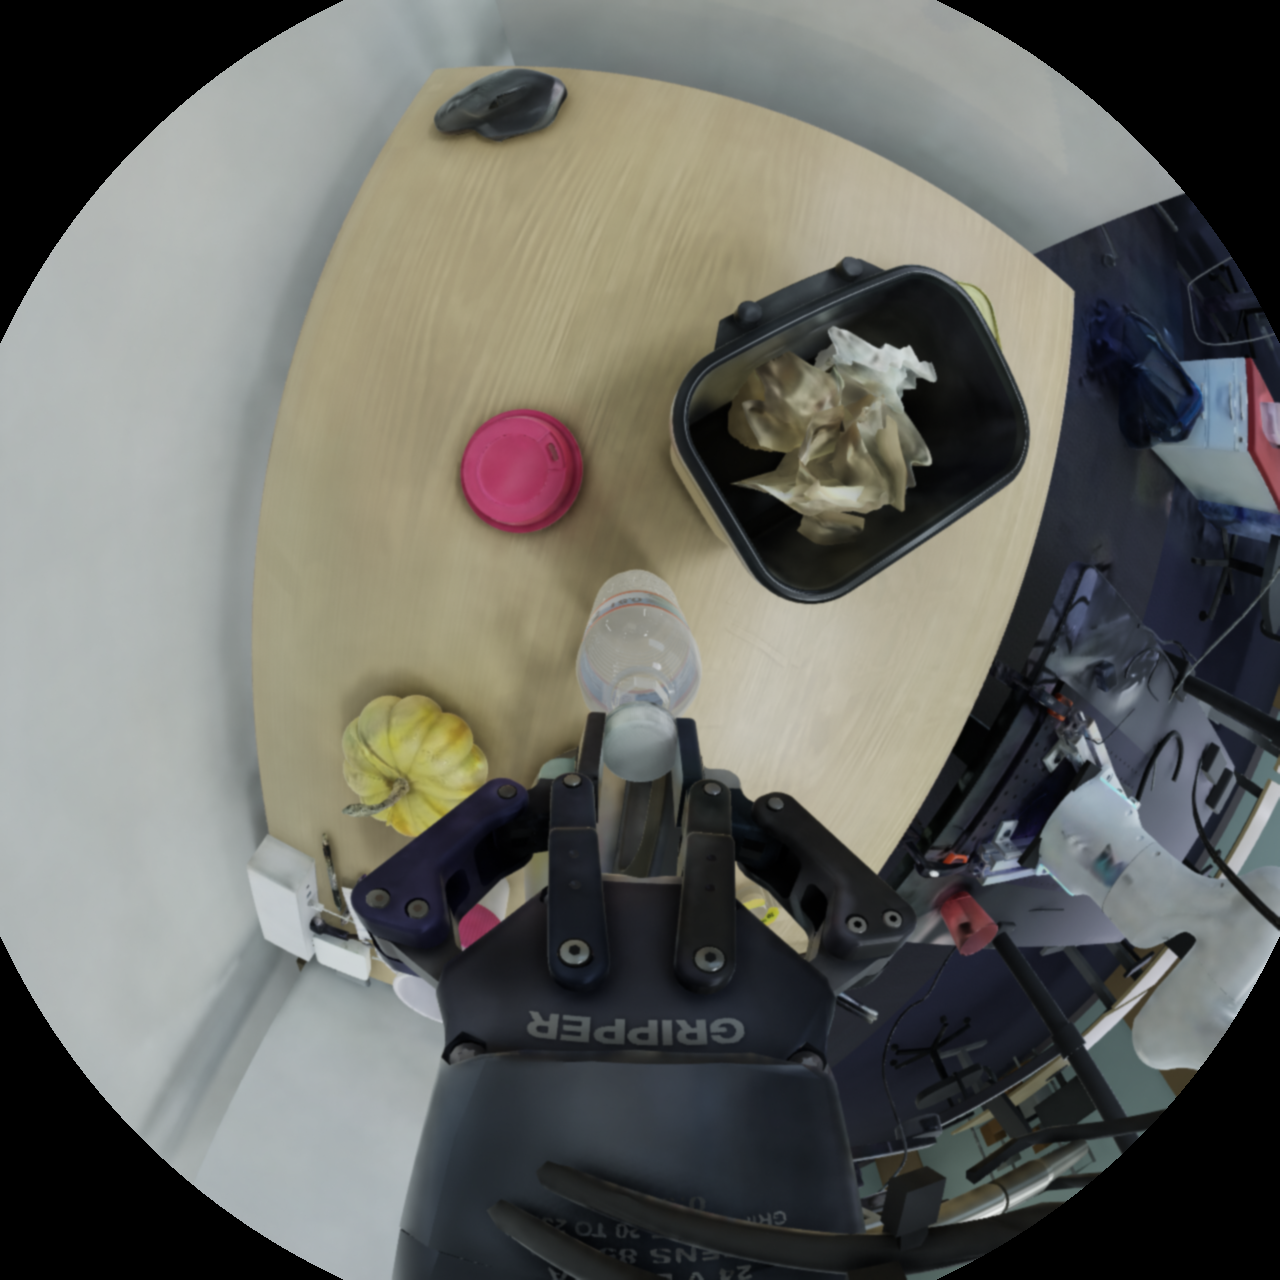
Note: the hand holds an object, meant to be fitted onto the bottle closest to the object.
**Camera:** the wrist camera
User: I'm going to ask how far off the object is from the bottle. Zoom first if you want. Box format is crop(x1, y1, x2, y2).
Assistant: crop(550, 630, 710, 790)
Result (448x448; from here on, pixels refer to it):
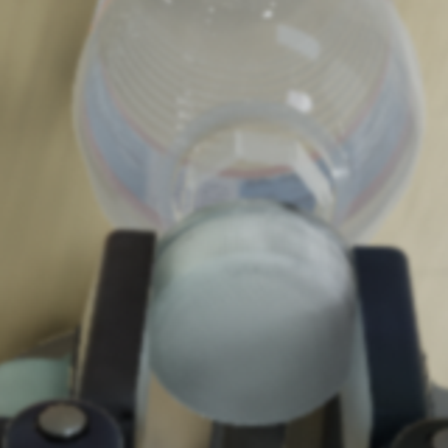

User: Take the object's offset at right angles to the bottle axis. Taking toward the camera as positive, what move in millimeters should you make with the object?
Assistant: -1.4 mm

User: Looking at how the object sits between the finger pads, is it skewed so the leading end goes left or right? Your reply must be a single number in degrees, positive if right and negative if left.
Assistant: -0.4

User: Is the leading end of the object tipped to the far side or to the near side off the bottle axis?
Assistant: near side
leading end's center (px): [252, 290]
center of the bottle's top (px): [255, 222]
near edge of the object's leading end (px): [246, 196]
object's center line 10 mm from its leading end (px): [252, 335]
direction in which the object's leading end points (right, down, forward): [0.00, -0.40, 0.92]
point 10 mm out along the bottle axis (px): [257, 251]
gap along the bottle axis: 24.5 mm
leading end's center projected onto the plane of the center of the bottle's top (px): [248, 213]
